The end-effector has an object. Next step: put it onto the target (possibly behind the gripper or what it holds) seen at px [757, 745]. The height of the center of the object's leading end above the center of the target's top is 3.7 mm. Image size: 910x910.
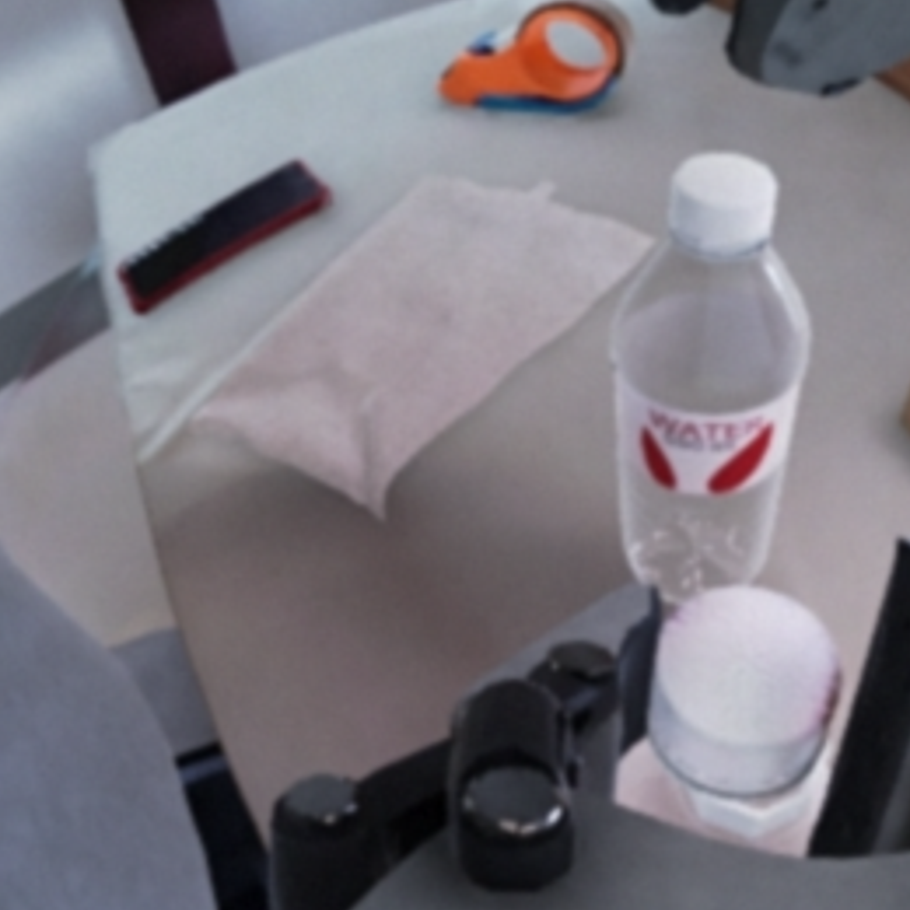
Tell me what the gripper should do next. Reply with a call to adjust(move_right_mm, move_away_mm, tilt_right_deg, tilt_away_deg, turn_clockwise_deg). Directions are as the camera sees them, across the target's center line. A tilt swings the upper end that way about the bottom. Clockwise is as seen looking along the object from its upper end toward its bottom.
adjust(5.3, -2.6, 0, -8, 0)
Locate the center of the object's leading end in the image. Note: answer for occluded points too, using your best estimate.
(736, 717)
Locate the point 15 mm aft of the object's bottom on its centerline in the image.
(748, 674)
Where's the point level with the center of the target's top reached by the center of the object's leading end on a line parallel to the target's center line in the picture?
(734, 724)
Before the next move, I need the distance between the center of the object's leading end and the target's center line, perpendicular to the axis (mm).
6 mm
